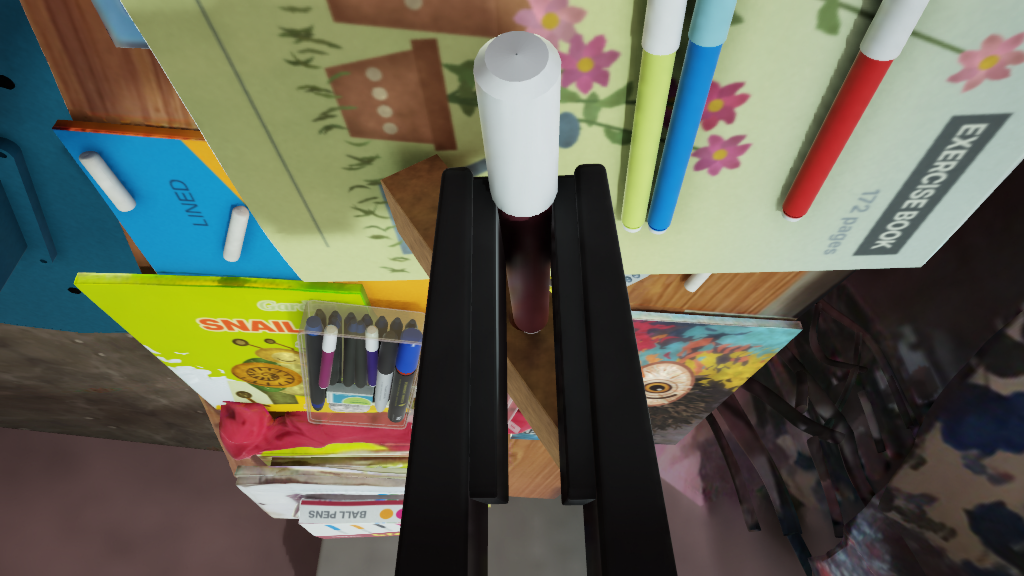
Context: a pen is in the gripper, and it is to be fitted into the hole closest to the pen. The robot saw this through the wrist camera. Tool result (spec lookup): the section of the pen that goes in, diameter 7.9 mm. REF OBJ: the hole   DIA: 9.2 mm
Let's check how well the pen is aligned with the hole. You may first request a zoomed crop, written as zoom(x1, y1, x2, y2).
zoom(450, 240, 610, 400)
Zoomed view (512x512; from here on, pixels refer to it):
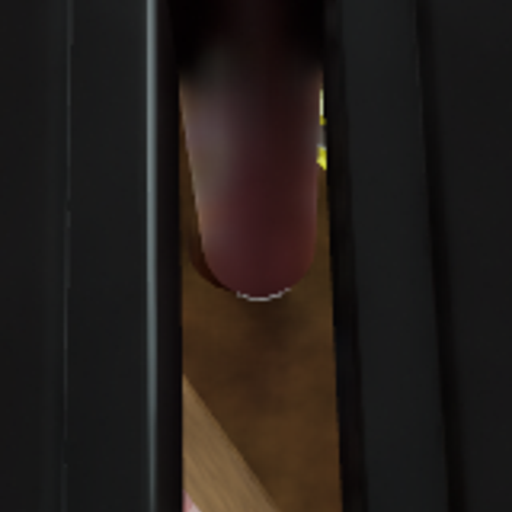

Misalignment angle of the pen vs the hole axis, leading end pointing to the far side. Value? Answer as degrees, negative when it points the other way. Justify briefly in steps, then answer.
If it were straight, the pen would be seen about 31° from end-on
It's seen about 17° from end-on
Its rear end leans 31 - 17 = 14° to the near side, so its leading end points to the far side
Answer: 14

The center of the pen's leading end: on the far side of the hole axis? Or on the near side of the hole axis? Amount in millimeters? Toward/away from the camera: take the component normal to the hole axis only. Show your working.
Leading end at (260, 263), hole at (247, 240)
Gap along the axis ≈ 2.2 mm
Pushed straight in, it lands at (261, 278)
Its miss has a component of 38.7 px to the near side
Scale that way ≈ 11.46 px/mm
Offset = 38.7 / 11.46 = 3.4 mm
Answer: Near side, 3.4 mm
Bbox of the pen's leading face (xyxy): [216, 222, 303, 305]
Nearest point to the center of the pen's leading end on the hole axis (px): (246, 224)
